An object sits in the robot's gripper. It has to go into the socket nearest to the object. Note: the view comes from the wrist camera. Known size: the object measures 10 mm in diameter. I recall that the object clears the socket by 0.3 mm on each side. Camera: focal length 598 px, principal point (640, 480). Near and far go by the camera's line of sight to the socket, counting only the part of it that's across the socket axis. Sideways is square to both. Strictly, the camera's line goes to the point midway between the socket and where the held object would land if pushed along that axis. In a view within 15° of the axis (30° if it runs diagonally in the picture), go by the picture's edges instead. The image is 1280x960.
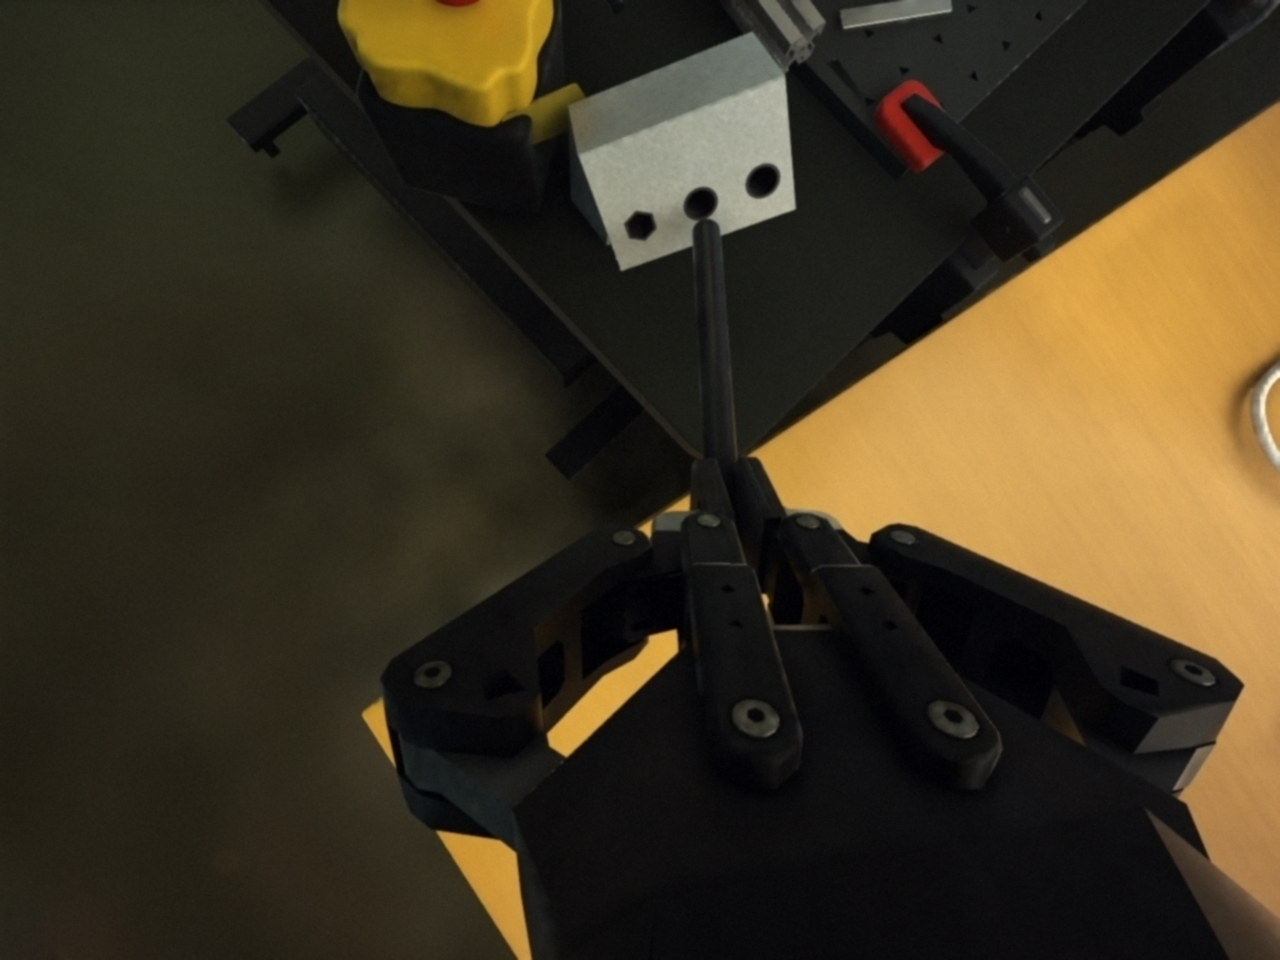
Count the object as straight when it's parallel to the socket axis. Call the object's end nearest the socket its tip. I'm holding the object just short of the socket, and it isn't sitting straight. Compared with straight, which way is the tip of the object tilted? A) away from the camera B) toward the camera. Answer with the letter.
B

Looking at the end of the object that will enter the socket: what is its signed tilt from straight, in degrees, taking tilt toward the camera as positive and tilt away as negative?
9°

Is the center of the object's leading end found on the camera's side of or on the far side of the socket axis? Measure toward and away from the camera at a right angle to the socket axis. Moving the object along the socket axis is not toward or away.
Far side

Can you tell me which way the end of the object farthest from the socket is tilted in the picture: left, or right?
Left

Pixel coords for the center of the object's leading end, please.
(705, 225)

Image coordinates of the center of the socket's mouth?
(700, 204)

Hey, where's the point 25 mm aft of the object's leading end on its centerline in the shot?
(709, 281)

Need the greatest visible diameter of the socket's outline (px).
31

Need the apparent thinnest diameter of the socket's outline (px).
26

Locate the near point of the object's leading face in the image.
(701, 216)

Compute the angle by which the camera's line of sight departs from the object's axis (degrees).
45

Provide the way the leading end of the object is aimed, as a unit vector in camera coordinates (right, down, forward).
[0.00, -0.92, 0.38]

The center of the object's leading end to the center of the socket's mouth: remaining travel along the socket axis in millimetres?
10.6 mm

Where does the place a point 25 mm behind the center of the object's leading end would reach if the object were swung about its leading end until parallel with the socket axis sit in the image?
(722, 266)

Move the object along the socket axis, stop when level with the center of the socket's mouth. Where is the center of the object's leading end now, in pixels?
(699, 210)
